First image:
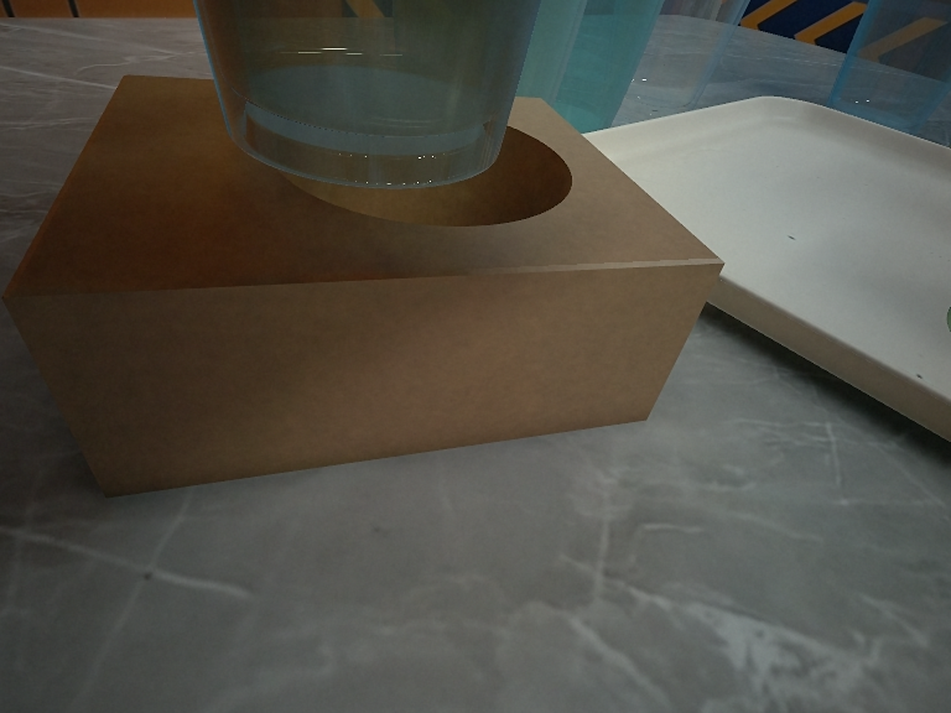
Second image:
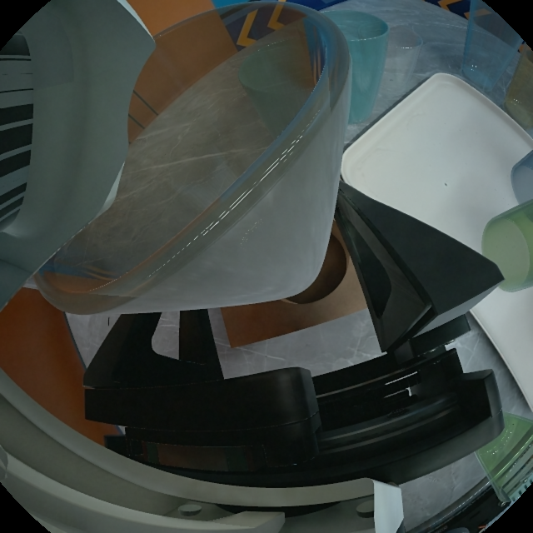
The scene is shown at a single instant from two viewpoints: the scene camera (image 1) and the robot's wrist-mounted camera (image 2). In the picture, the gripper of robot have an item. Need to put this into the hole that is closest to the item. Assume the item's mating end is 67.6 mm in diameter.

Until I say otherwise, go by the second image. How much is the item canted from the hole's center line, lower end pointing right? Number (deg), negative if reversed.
0

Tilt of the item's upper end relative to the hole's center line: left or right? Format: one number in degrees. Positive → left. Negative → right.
0

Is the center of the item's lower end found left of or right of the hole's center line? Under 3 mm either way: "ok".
left

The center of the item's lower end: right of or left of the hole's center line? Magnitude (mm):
left, 13 mm

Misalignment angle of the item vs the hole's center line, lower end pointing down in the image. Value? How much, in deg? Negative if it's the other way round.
1

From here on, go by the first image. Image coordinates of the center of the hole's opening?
[426, 153]

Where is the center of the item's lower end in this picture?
[369, 136]

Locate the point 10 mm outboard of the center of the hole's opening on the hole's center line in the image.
[429, 109]

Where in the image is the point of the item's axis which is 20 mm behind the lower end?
[371, 37]

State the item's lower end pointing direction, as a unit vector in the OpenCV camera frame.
[-0.14, 0.76, 0.63]

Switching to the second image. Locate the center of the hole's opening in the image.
[299, 254]

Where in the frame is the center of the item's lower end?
[280, 255]

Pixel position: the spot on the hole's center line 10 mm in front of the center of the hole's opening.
[297, 250]

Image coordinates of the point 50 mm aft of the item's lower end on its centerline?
[259, 232]

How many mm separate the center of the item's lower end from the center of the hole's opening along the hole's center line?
2 mm

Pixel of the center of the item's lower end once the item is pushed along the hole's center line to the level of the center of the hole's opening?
[281, 256]

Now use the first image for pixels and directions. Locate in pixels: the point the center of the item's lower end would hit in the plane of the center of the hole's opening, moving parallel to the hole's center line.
[369, 147]
